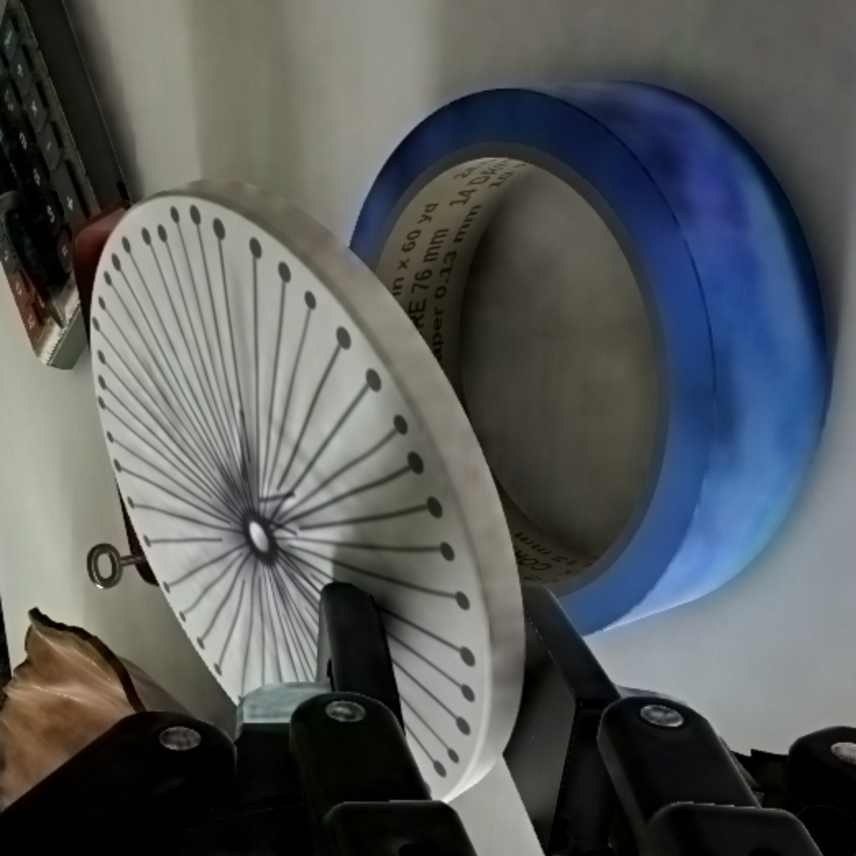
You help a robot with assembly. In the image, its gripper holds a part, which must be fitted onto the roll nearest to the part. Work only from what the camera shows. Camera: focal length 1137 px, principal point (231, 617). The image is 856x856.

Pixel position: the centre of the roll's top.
(488, 384)

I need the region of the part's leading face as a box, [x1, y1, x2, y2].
[126, 178, 532, 791]

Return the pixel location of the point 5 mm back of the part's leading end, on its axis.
(269, 520)

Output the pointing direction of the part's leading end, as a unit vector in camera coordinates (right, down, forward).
[0.82, -0.42, 0.39]

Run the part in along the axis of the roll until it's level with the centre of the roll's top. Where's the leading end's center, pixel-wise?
(510, 454)

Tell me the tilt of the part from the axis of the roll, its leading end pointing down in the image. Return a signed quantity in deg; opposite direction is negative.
-10.5

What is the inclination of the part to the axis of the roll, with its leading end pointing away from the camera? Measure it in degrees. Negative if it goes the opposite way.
-0.2

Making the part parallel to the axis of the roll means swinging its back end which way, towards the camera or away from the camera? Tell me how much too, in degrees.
0.2° towards

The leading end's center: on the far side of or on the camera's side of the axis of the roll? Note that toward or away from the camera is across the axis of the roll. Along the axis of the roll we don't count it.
camera's side

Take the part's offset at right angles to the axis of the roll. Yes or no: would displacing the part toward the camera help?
No
